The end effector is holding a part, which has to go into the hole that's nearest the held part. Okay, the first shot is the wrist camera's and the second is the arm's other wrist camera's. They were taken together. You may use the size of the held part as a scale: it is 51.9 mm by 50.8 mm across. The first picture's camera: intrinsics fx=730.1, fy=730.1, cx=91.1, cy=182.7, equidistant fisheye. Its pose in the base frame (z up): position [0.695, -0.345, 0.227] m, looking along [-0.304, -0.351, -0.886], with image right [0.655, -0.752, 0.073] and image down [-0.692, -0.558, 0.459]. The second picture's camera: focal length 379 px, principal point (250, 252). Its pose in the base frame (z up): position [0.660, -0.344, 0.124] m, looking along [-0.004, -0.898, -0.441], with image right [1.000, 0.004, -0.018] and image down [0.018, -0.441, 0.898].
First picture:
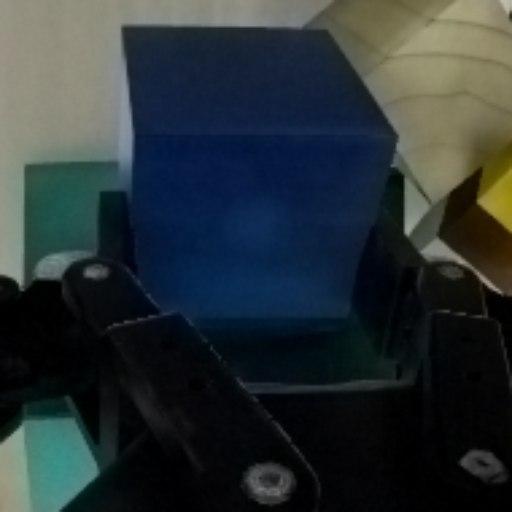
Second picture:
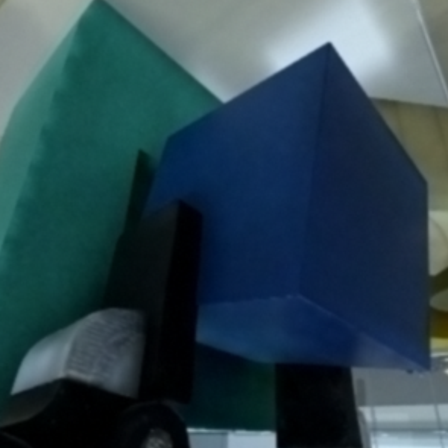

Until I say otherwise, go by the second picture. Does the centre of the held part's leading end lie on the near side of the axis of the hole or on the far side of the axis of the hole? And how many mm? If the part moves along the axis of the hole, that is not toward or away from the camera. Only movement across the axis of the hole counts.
0 mm
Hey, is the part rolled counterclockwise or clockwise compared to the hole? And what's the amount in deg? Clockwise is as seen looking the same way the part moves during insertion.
clockwise, 4°
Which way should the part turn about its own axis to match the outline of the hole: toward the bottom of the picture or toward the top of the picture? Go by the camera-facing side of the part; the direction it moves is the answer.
down
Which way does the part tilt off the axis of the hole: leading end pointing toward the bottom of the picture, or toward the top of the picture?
up
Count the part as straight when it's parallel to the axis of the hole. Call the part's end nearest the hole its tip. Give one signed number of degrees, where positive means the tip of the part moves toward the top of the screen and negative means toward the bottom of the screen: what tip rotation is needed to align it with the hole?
-6
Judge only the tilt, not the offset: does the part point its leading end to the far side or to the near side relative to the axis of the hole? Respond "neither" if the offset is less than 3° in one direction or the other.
far side
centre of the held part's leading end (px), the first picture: (223, 256)
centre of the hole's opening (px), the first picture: (221, 275)
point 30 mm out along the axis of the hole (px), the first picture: (231, 172)
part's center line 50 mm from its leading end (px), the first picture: (246, 80)
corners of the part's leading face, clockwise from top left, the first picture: (118, 197), (298, 195), (345, 324), (126, 332)
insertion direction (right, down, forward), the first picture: [0.00, 0.89, 0.46]
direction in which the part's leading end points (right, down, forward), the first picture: [0.01, 0.81, 0.58]
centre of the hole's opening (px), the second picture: (200, 260)
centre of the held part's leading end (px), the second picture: (215, 255)
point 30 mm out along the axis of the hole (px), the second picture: (278, 229)
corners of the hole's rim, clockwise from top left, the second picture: (138, 148), (257, 221), (255, 360), (105, 325)
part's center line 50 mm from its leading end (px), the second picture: (375, 221)
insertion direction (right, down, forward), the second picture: [-0.75, 0.28, 0.59]
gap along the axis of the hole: 6 mm
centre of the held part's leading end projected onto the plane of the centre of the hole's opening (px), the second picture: (200, 261)
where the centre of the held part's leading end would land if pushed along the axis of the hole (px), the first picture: (221, 276)
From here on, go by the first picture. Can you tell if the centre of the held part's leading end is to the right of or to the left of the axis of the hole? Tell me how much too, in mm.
0 mm
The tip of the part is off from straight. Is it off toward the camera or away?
away
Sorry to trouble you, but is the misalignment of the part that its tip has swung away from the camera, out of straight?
Yes
